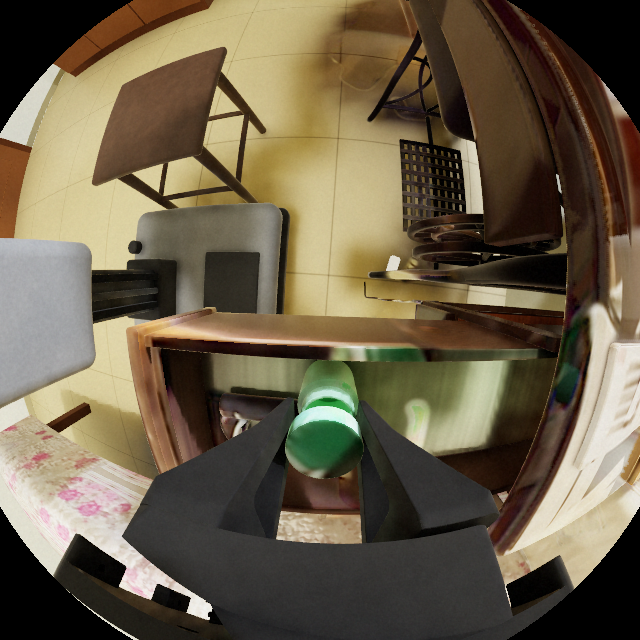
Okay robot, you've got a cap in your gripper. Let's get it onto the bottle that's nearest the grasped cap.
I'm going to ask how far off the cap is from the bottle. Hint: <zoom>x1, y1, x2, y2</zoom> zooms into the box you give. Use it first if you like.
<zoom>270, 380, 390, 500</zoom>
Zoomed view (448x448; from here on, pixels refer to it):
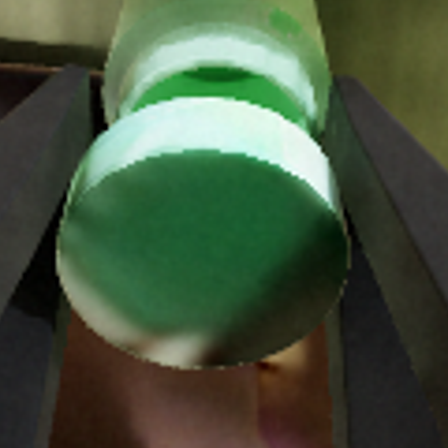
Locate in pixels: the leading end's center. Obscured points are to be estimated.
(204, 210)
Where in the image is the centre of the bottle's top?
(215, 150)
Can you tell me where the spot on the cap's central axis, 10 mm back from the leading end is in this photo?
(202, 265)
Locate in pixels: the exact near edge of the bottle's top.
(219, 56)
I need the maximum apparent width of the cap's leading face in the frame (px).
268 px
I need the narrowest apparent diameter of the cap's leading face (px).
213 px
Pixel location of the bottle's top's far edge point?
(211, 235)
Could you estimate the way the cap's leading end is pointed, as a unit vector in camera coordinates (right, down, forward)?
[0.03, -0.15, 0.99]
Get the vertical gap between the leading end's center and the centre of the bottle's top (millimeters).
9.4 mm
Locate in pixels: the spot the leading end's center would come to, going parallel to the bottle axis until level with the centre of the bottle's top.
(206, 165)
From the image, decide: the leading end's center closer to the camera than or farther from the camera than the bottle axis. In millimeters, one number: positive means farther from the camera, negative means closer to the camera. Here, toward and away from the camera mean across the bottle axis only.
2.1
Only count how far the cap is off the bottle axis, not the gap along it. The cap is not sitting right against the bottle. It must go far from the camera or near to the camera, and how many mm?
Near to the camera, by 2.1 mm.
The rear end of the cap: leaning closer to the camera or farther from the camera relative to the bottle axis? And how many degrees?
0°
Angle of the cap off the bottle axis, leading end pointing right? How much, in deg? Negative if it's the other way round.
-1
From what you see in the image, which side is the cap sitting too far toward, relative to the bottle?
The left
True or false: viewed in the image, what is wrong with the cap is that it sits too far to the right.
False
